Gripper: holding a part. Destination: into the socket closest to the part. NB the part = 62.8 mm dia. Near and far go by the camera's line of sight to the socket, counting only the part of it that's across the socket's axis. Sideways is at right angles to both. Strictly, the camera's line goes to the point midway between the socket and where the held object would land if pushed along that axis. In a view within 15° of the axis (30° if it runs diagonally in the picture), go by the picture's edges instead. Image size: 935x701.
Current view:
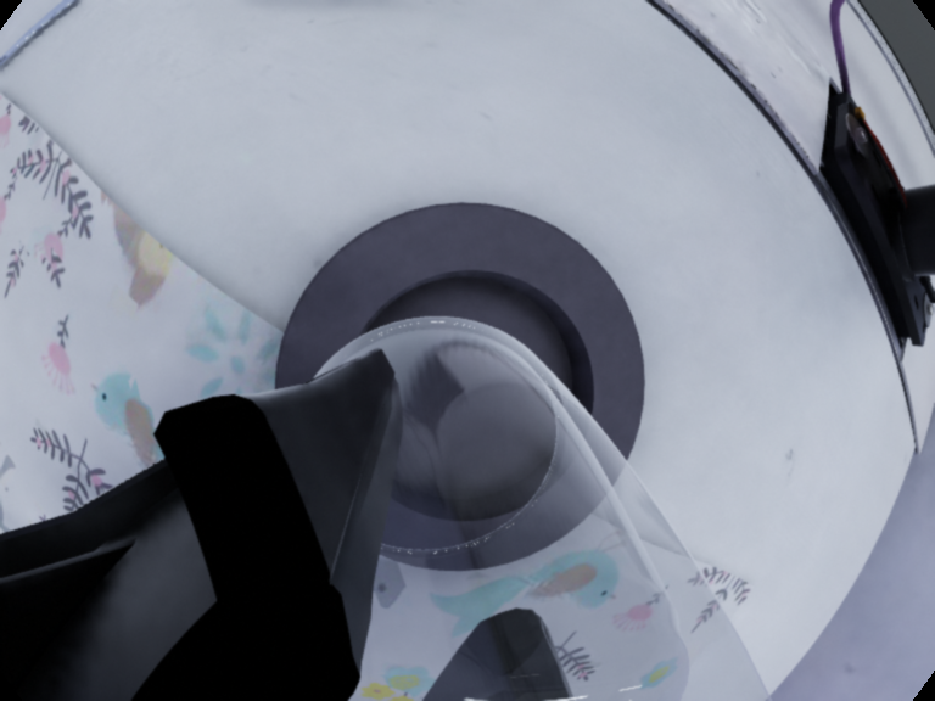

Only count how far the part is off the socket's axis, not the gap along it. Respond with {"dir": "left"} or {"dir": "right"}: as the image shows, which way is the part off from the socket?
{"dir": "left"}

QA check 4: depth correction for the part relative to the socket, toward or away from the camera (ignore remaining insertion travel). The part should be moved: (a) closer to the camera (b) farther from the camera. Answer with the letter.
a

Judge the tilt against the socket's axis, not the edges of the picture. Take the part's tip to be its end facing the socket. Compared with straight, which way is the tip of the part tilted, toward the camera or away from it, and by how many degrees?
Toward the camera, 11°

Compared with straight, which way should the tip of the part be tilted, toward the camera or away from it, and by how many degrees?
Away from the camera, 11°
